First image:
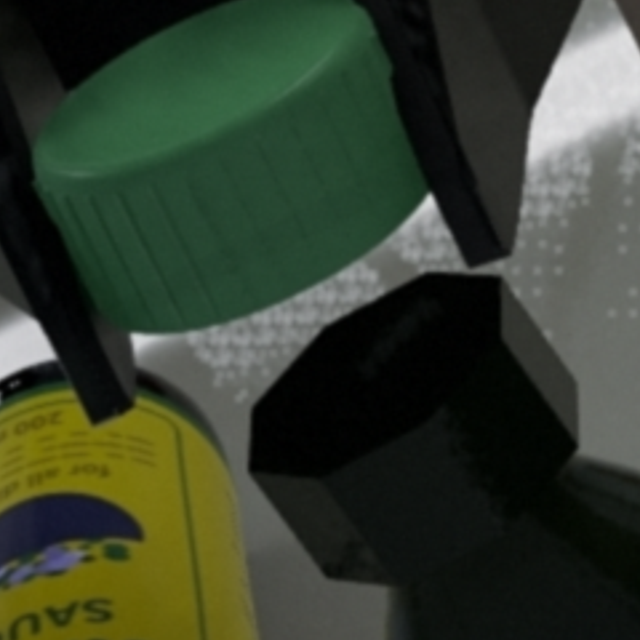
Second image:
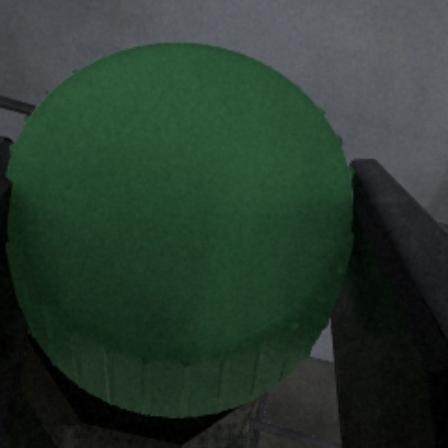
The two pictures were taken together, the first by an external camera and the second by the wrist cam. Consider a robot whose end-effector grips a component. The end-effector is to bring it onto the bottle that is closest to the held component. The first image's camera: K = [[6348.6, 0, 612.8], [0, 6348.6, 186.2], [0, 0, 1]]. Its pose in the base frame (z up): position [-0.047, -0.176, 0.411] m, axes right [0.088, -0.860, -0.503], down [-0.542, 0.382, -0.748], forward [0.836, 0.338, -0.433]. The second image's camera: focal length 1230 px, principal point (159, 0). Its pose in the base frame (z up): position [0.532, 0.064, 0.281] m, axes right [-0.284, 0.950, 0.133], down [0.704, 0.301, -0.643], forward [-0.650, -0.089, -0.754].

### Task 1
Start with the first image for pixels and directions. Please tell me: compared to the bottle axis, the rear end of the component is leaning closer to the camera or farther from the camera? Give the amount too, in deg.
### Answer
farther, 3°
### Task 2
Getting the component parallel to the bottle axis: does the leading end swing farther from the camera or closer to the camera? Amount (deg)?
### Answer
farther, 3°
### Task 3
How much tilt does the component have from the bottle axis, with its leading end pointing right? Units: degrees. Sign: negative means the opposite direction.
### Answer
-8
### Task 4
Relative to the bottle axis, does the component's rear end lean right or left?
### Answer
right
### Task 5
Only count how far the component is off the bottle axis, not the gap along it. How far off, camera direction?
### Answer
1 mm too far from the camera.
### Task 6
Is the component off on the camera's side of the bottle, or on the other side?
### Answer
the other side
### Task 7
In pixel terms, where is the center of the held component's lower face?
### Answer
(273, 232)
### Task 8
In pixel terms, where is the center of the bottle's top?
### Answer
(371, 373)
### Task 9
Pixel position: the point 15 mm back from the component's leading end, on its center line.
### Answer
(207, 102)
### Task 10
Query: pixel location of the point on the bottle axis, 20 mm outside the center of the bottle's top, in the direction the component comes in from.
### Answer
(264, 220)
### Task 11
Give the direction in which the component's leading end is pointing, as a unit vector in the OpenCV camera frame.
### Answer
[0.40, 0.84, 0.37]
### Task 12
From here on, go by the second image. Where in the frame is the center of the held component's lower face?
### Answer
(175, 256)
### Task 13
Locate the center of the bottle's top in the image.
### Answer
(154, 321)
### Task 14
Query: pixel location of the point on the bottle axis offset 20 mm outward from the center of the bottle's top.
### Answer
(177, 241)
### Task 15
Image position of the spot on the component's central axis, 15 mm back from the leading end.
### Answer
(178, 195)
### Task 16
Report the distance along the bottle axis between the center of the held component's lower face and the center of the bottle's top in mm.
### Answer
18 mm
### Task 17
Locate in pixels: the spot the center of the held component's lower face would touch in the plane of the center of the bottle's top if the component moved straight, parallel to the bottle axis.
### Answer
(155, 327)
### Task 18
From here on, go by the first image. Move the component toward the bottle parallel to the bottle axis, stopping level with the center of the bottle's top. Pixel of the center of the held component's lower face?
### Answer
(370, 369)
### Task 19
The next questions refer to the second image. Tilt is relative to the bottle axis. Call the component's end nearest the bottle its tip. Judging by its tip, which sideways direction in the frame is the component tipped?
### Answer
Right
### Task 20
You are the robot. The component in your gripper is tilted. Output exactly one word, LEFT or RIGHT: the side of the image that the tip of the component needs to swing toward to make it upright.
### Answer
LEFT
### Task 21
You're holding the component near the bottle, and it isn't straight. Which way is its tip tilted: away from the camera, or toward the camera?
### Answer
away
